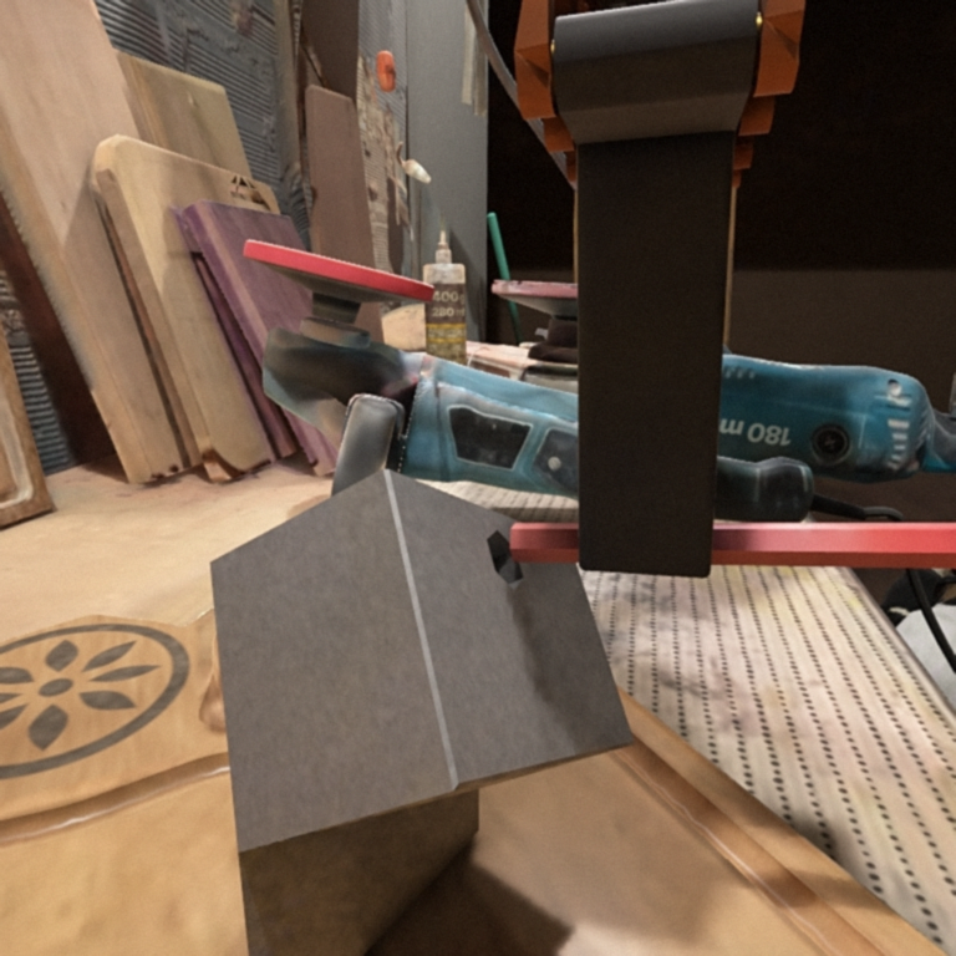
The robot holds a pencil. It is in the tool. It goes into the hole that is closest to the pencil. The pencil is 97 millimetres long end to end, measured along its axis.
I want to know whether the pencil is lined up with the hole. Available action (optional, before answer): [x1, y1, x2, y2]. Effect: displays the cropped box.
[460, 460, 620, 620]
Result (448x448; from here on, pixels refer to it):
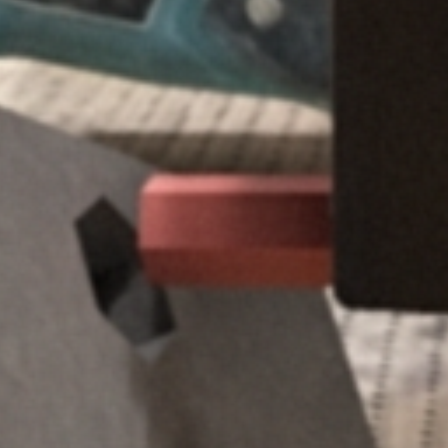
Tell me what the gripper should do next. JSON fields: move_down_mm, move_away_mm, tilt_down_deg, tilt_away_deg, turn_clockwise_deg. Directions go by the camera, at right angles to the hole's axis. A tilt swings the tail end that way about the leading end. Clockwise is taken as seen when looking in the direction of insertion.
{"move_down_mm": 2.3, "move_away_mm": -2.2, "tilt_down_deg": -23, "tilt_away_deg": -9, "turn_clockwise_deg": 0}
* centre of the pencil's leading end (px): (150, 230)
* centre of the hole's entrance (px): (126, 277)
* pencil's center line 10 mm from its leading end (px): (296, 231)
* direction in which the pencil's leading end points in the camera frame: [-0.96, 0.02, 0.27]
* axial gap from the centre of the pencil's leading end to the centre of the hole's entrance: 2 mm
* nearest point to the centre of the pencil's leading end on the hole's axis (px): (152, 266)
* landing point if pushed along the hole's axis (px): (125, 241)
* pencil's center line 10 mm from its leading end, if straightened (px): (278, 174)
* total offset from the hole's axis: 3 mm
